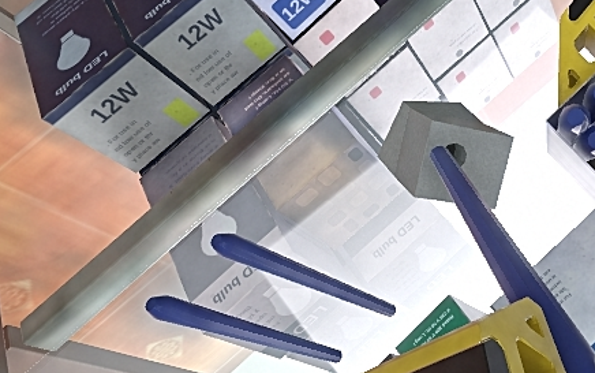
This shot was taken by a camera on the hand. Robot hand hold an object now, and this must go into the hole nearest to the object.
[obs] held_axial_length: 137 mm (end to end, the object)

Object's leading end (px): [439, 155]
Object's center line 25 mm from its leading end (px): [453, 177]
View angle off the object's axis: 23°
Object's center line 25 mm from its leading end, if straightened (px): [460, 169]
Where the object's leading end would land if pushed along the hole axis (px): [436, 152]
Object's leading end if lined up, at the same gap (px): [457, 158]
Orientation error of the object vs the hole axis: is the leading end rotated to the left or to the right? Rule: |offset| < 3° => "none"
Right
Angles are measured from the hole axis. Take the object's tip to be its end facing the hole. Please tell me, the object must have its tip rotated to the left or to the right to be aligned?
To the left.
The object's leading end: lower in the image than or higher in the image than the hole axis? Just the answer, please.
Higher
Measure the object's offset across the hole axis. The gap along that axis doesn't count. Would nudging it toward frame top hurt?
Yes
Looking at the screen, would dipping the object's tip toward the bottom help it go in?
Yes
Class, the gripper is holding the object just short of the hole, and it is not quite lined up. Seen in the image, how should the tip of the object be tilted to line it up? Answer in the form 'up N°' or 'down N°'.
down 6°
